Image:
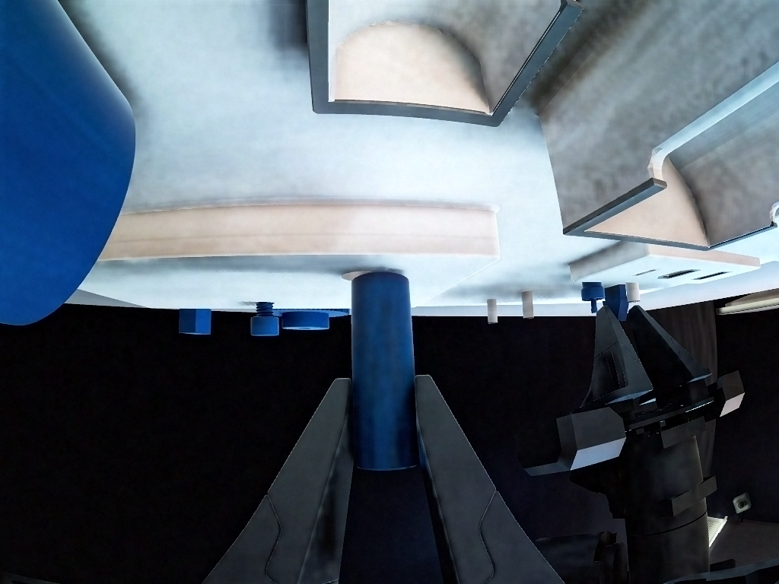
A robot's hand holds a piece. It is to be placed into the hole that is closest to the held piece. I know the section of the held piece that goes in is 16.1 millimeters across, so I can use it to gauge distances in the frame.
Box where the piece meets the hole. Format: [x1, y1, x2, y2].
[200, 220, 500, 520]
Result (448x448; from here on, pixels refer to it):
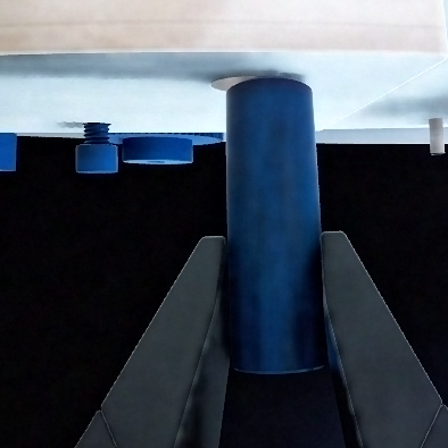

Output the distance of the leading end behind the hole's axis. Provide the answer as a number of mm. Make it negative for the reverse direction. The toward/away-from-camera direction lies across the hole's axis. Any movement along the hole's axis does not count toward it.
-5

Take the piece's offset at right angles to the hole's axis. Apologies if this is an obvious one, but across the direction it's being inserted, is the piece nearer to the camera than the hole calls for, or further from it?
nearer

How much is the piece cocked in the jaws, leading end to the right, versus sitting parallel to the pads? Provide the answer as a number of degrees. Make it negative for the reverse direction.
0

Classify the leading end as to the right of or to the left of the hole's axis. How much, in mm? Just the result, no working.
3 mm right

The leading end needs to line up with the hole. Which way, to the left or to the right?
left

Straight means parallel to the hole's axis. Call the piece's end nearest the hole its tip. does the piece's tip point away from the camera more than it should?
yes

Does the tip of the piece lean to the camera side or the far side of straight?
It leans to the far side, by 11°.
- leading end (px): (269, 92)
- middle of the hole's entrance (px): (254, 85)
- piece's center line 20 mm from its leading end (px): (272, 198)
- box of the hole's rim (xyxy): [211, 76, 296, 93]
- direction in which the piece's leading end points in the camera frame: [-0.04, -0.94, 0.34]
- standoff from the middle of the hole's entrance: 2 mm
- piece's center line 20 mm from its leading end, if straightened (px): (271, 200)
